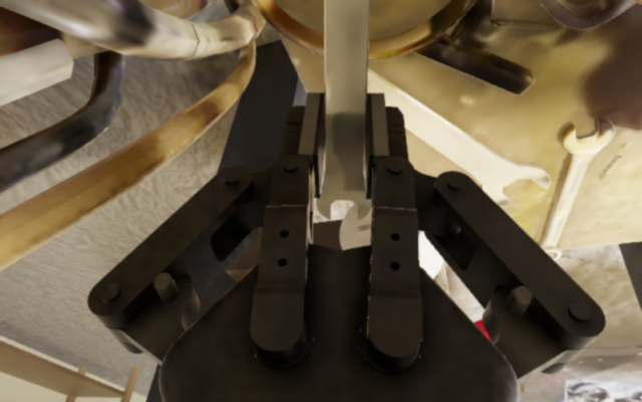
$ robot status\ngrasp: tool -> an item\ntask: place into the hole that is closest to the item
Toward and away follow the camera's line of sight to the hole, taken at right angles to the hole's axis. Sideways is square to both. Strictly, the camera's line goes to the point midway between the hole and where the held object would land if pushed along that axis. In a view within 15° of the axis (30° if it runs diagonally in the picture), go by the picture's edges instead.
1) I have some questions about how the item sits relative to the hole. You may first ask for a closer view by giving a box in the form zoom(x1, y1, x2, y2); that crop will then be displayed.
zoom(90, 0, 420, 330)
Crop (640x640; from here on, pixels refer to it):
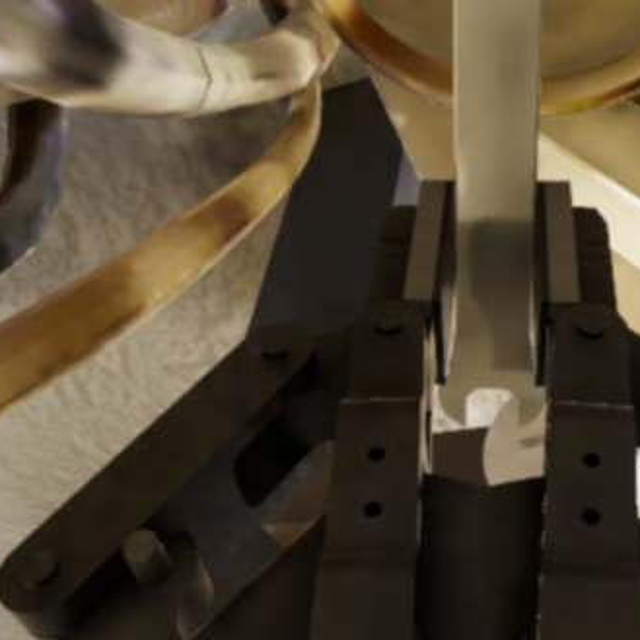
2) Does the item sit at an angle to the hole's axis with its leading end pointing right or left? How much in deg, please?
Left, 25°
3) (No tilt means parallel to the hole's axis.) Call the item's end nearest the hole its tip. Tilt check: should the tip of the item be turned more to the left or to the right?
right
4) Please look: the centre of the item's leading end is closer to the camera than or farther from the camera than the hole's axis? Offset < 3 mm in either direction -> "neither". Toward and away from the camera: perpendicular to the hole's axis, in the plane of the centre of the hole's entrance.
Closer
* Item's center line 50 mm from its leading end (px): (493, 278)
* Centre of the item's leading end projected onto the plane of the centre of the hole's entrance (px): (548, 491)
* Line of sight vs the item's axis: 39°
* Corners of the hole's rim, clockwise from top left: (518, 440), (605, 418), (606, 429), (518, 450)
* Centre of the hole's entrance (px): (561, 434)
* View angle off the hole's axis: 41°
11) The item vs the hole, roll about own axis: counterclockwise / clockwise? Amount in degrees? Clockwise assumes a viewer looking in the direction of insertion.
Counterclockwise, 2°
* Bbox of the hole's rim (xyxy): [518, 418, 606, 450]
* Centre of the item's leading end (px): (492, 423)
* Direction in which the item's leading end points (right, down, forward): [0.03, 0.66, 0.75]
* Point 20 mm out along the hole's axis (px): (533, 397)
